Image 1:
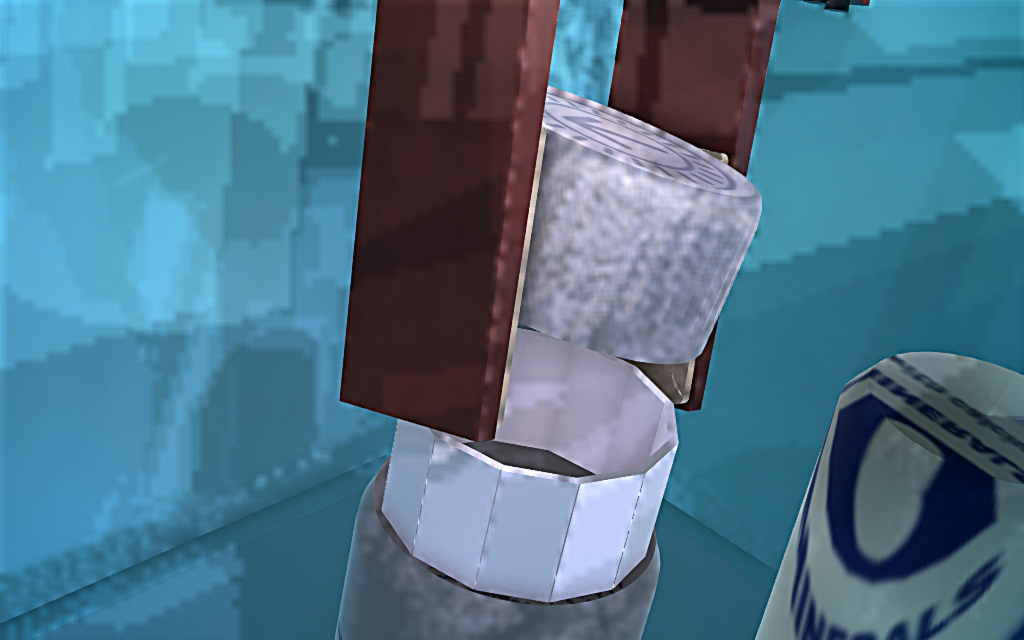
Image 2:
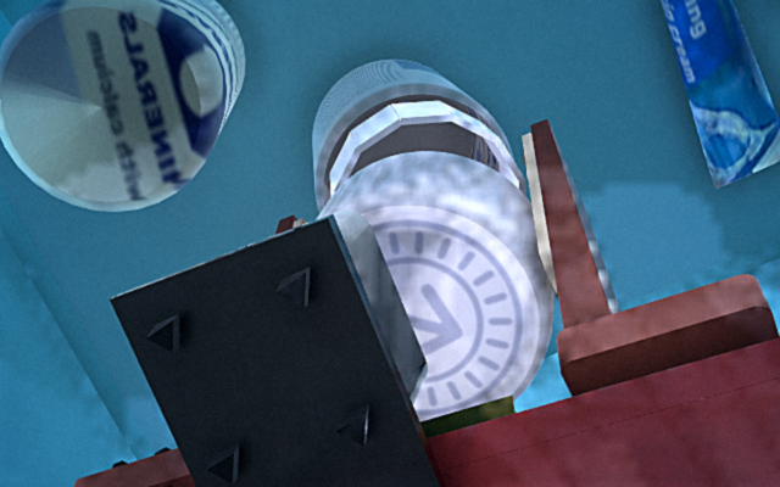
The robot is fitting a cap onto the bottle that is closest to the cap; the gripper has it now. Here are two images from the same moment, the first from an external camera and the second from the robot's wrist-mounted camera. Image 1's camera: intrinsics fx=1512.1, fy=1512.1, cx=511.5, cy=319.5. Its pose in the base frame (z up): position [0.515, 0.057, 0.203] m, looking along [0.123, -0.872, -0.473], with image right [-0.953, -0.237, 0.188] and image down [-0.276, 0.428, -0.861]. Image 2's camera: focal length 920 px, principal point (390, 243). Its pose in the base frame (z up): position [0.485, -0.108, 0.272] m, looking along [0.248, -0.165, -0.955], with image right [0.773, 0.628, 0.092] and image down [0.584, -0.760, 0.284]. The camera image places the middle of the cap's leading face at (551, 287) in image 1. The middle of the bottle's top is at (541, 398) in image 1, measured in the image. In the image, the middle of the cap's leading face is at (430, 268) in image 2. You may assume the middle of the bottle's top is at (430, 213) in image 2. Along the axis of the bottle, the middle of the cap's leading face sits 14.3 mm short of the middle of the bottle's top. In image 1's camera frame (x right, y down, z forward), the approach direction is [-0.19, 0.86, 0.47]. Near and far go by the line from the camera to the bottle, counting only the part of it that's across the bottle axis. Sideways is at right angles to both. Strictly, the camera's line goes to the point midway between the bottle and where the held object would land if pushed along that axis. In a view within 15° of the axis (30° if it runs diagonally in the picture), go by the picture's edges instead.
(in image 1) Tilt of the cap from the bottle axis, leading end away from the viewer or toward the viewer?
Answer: Toward

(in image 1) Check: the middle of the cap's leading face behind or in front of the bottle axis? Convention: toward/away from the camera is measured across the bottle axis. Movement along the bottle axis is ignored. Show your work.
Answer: Image 1: leading end at (551, 287), bottle at (541, 398)
Image 2: leading end at (430, 268), bottle at (430, 213)
Let g be the gap along the axis, d the offset away from image 1's camera, and s the offset to the right in image 1
s ≈ -2.3 mm
In image 1 it looks 15.9 mm out along the axis: 0.86 g + 0.51 d = 15.9
In image 2 it looks -5.0 mm across the axis (right is positive): -0.87 d - 0.49 s = -5.0
Solving: g = 14.3 mm, d = 7.0 mm
Answer: Behind

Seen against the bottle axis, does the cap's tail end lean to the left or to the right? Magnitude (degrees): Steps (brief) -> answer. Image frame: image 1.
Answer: Leading end at (551, 287)
20 mm back along its center line: (605, 159)
If it were straight, that would be at (581, 159)
The difference has a component of 23.7 px to the right
At about 7.24 px/mm, that's 23.7 / 7.24 = 3.3 mm
Its tail end leans asin(3.3 / 20) = 9° that way, so its leading end points to the left
Answer: 9° right

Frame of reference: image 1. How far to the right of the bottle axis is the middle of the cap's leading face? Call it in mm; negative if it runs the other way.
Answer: -2.3
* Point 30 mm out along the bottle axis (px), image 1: (586, 211)
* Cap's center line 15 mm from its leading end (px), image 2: (420, 300)
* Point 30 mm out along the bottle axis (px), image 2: (454, 256)
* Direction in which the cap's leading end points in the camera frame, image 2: [0.16, -0.36, 0.92]
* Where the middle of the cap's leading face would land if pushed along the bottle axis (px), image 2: (421, 246)
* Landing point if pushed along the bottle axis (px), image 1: (532, 371)
